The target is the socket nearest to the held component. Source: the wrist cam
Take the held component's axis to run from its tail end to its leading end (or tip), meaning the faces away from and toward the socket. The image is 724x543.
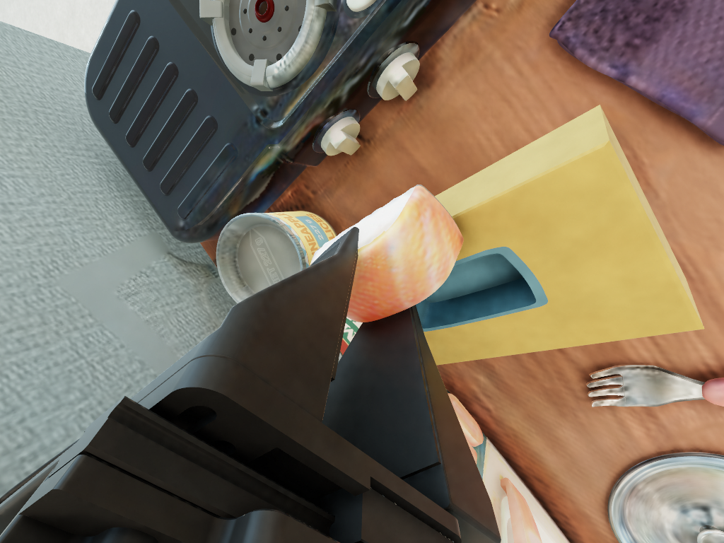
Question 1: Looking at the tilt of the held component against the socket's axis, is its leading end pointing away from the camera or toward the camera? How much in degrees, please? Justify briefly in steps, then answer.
If it were straight, the held component would be seen about 44° from end-on
It's seen about 39° from end-on
Its tail end leans 44 - 39 = 5° toward the camera, so its leading end points away from the camera
Final answer: Away, 5°

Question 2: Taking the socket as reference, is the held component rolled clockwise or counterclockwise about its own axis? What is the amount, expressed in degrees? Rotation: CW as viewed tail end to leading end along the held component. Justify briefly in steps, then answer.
Across its leading end, its midline runs from (361, 219) to (405, 267)
Matched to the socket, that would run from (360, 219) to (405, 267)
So it's rolled about 0°
Final answer: 0°

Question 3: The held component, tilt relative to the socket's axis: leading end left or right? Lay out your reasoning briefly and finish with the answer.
Leading end at (383, 244)
20 mm back along its center line: (372, 278)
If it were straight, that would be at (366, 280)
The difference has a component of 5.1 px right
At about 2.81 px/mm, that's 5.1 / 2.81 = 1.8 mm
Its tail end leans asin(1.8 / 20) = 5° that way, so its leading end points left
Final answer: Left

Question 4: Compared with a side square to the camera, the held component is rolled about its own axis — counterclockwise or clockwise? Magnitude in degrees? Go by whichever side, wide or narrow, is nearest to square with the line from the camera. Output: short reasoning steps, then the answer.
Across its leading end, its midline runs from (361, 219) to (405, 267)
Square to the camera, that would run from (351, 233) to (416, 256)
So it's rolled about 34° clockwise
Final answer: Clockwise, 34°

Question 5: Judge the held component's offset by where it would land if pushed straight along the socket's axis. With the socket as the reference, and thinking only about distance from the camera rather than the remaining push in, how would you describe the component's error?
Closer to the camera than the target

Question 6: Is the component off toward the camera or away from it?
toward
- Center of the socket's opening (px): (454, 297)
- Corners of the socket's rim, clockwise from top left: (383, 291), (501, 248), (542, 303), (421, 331)
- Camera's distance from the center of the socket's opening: 15.3 cm
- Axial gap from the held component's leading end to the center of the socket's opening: 5.3 mm
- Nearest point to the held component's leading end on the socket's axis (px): (452, 306)
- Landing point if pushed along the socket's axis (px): (388, 236)
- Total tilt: 7°
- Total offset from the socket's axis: 40.5 mm
